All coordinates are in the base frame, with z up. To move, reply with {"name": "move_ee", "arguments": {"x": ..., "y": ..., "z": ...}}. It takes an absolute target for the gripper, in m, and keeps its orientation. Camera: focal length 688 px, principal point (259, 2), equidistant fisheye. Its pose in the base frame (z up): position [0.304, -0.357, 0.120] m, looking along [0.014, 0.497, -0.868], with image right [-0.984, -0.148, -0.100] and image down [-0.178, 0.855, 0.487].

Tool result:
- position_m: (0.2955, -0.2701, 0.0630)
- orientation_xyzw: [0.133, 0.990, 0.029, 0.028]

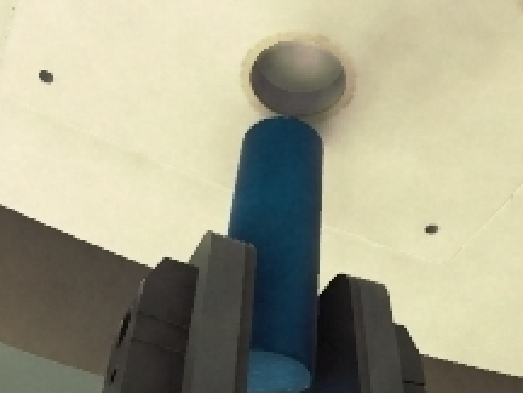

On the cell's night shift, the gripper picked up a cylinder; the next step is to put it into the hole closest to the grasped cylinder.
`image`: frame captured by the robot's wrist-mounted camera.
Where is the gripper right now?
(0.2955, -0.2701, 0.0630)
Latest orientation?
[0.133, 0.990, 0.029, 0.028]
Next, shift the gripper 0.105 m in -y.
{"name": "move_ee", "arguments": {"x": 0.2955, "y": -0.3751, "z": 0.0630}}
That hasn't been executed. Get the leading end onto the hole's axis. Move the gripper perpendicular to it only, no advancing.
{"name": "move_ee", "arguments": {"x": 0.2950, "y": -0.2818, "z": 0.0630}}
